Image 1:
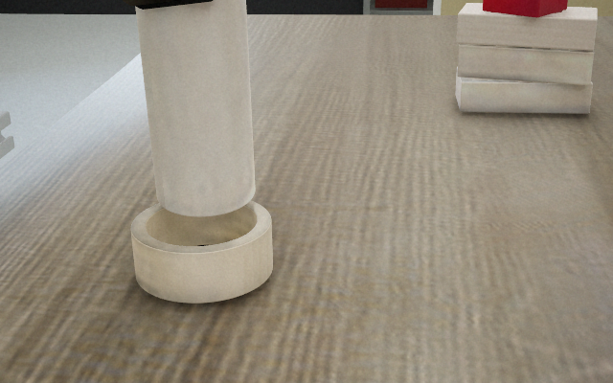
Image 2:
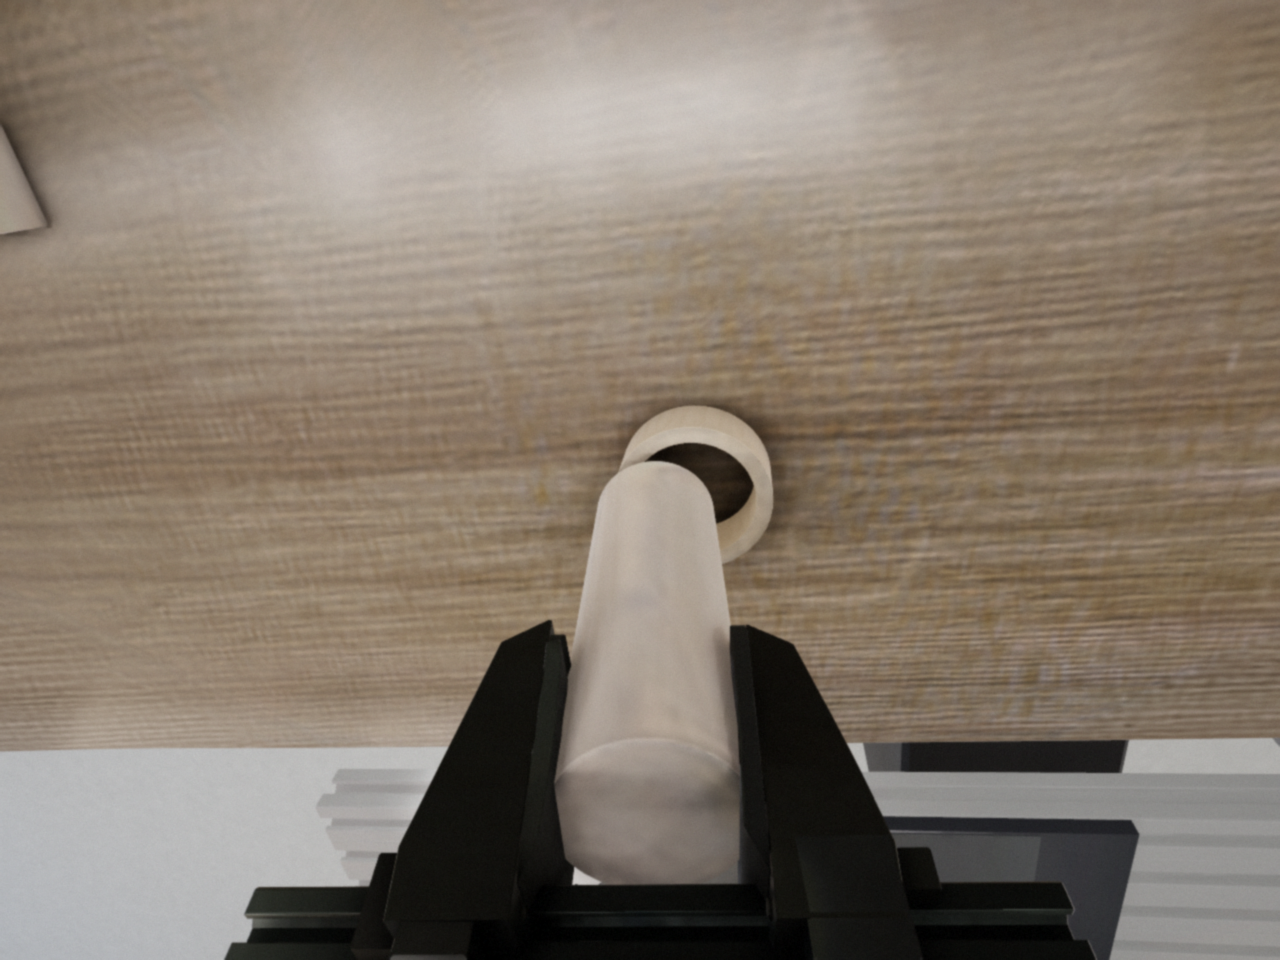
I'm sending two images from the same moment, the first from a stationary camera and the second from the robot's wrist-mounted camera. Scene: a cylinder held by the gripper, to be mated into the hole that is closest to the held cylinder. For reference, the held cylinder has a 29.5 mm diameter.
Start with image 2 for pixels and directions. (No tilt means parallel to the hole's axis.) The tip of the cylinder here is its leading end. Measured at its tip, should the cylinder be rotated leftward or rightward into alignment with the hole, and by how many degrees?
Rightward, 5.3°
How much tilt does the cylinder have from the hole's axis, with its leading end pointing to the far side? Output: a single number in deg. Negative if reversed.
2.1
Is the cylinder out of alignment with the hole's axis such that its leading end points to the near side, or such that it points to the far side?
far side
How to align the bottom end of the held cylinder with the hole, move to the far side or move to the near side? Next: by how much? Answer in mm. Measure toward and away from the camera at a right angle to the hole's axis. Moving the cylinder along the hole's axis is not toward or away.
near side, 2.6 mm
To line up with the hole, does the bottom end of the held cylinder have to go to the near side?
yes
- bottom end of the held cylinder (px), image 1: (206, 193)
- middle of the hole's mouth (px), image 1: (201, 221)
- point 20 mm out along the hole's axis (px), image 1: (197, 157)
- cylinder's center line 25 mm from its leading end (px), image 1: (200, 116)
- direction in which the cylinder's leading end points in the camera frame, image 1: [0.01, 0.88, 0.47]
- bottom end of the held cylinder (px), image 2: (655, 513)
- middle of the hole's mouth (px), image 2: (692, 501)
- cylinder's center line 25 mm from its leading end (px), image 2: (654, 565)
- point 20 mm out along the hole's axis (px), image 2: (687, 541)
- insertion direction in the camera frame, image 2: [0.12, -0.44, 0.89]
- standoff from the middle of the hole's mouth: 5.1 mm
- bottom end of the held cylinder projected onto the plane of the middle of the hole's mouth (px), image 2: (657, 504)
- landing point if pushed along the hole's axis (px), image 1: (207, 208)
